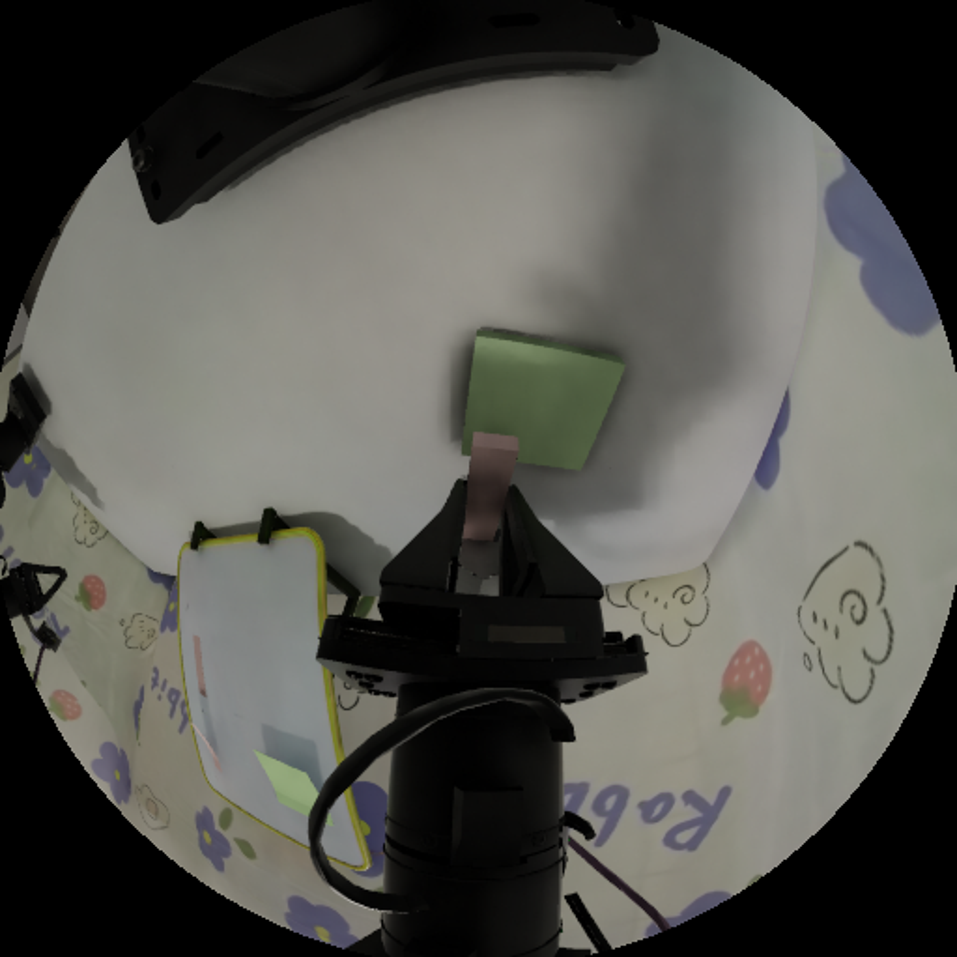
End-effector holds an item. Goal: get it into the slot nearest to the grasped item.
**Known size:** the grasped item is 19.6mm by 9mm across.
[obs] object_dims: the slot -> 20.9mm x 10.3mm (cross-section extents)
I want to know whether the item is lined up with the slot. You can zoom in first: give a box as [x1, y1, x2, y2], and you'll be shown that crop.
[390, 400, 580, 590]
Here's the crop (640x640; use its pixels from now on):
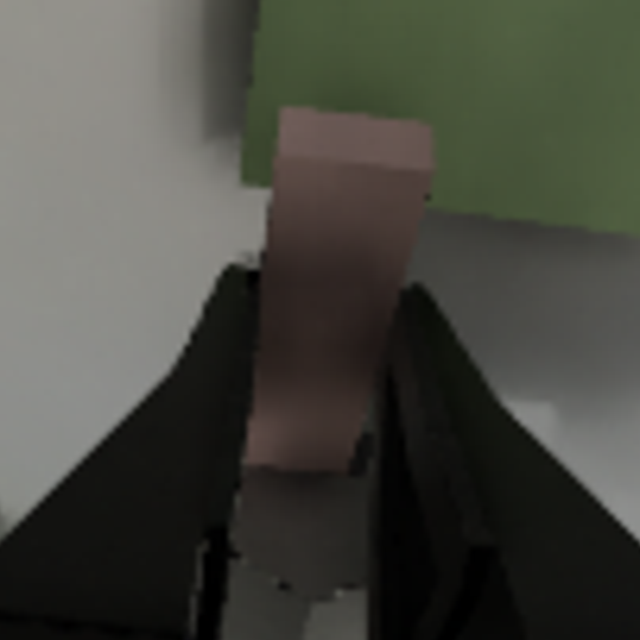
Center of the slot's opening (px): (320, 450)
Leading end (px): (293, 448)
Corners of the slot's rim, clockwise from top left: (264, 421), (378, 433), (377, 480), (260, 467)
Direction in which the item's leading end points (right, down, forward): [-0.11, 0.64, 0.76]
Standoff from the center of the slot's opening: 2 mm
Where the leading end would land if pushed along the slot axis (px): (291, 455)
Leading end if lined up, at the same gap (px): (322, 443)

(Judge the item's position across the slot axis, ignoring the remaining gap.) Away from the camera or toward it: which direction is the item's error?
Toward the camera.

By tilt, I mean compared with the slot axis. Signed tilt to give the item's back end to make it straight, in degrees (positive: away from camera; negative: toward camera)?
+4°

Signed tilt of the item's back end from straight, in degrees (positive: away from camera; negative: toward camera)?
-4°
